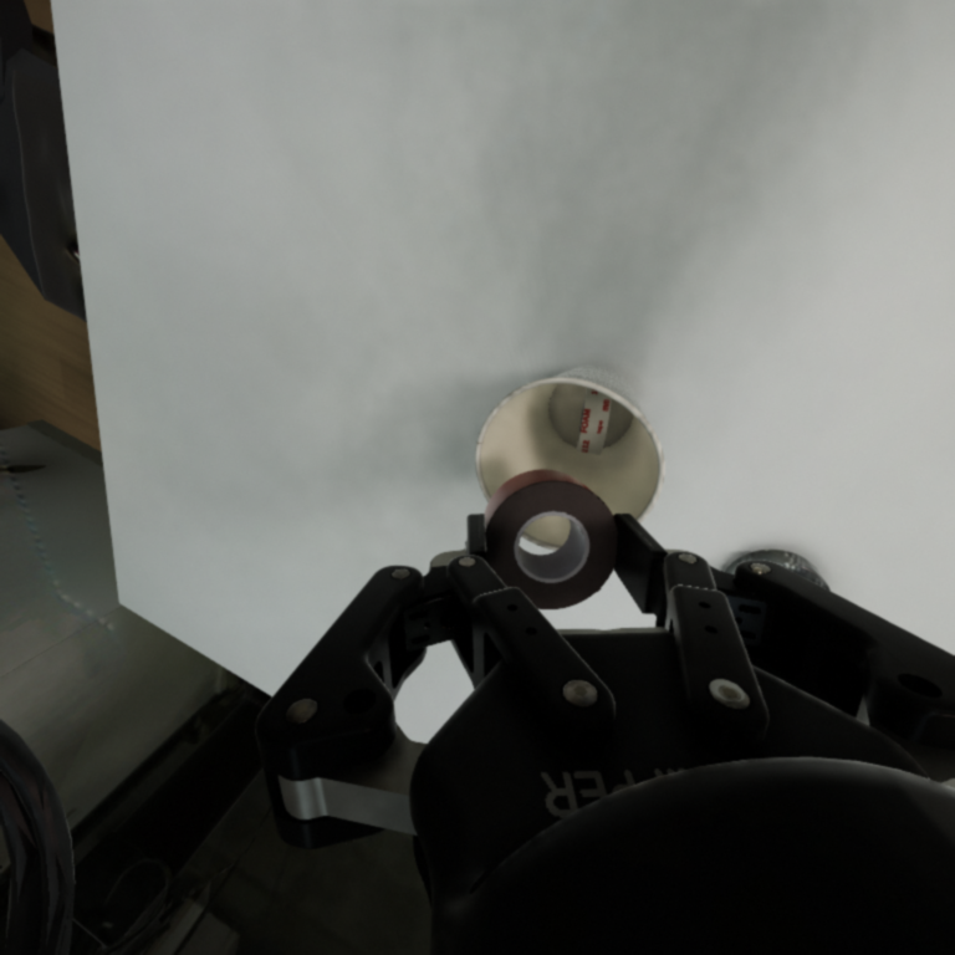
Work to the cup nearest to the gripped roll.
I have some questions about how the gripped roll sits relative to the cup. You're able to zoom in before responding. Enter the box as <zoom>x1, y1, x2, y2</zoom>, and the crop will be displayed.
<zoom>350, 340, 760, 750</zoom>
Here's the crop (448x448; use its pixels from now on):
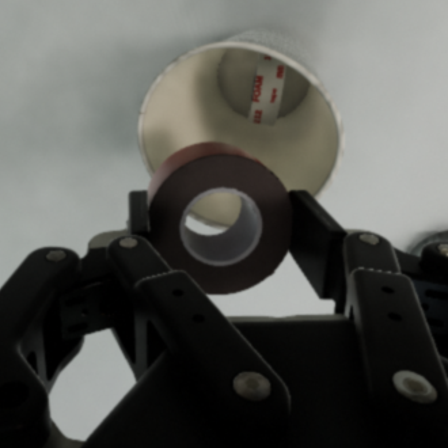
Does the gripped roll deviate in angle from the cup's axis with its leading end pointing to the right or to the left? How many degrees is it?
left, 15°
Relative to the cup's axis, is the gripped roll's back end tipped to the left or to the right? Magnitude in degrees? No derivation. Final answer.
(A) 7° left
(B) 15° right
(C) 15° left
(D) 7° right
B
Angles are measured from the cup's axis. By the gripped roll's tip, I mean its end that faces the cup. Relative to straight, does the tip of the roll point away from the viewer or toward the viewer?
away
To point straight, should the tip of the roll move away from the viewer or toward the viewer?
toward
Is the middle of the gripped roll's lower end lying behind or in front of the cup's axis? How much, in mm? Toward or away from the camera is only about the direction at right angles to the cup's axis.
behind, 19.3 mm
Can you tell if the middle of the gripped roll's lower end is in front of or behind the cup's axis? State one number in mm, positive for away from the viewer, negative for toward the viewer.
19.3
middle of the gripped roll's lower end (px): (210, 205)
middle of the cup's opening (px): (233, 143)
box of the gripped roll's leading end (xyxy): [145, 141, 273, 265]
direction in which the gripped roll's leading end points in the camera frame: [-0.01, -0.19, 0.98]
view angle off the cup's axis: 22°
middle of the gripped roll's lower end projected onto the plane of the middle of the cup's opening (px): (221, 181)
